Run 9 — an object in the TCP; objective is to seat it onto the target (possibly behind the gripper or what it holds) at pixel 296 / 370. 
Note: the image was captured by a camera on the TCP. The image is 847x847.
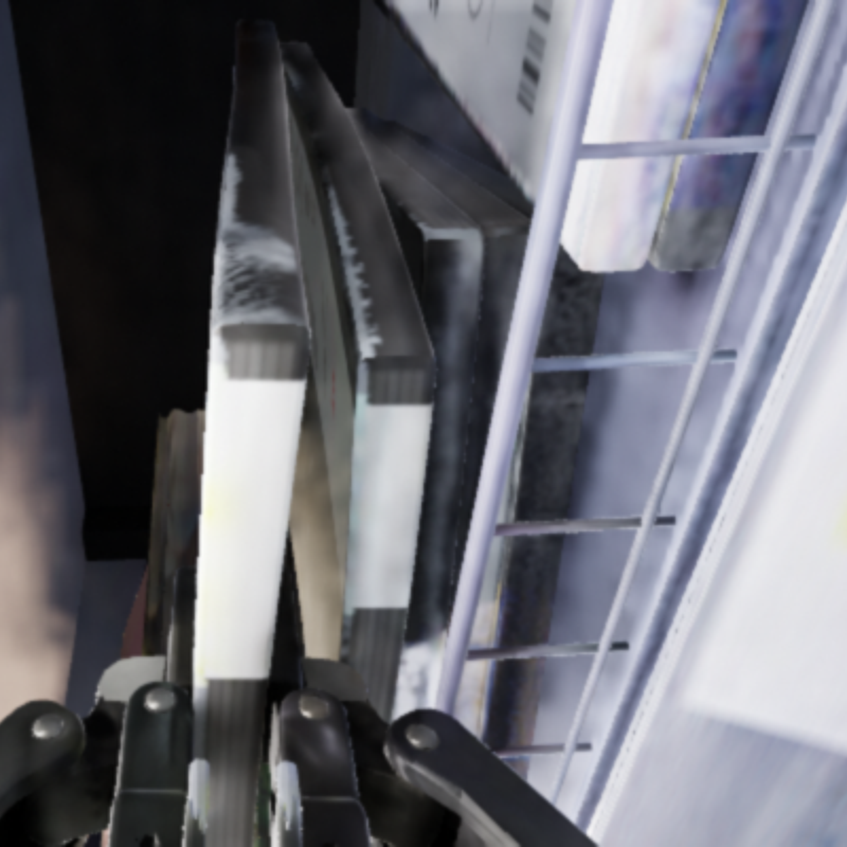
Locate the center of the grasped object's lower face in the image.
[269, 388]
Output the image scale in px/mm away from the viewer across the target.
0.3
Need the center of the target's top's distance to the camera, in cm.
26.4 cm
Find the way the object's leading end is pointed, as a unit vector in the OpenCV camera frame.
[1.00, 0.05, -0.02]
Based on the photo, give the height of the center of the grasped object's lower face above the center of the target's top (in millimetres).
9.6 mm
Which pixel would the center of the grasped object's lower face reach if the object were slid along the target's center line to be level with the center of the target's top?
[305, 387]
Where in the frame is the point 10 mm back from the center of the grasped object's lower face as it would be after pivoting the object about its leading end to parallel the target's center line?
[232, 389]
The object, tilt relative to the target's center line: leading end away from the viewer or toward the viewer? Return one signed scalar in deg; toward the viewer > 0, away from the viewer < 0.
+0.7
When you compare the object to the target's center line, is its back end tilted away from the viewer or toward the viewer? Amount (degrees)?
Away, 0.7°
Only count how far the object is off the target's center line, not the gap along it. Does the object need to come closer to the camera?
No.
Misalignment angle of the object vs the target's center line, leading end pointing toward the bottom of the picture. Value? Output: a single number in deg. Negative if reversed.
+4.5
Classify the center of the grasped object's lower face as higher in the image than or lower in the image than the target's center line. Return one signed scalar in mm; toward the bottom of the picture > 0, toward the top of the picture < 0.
+4.9
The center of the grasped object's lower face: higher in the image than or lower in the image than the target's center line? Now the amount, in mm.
Lower, 4.9 mm
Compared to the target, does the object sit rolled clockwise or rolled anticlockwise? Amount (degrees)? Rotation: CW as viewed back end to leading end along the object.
Clockwise, 0.4°
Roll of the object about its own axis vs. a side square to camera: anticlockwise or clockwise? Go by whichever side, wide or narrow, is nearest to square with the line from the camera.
Clockwise
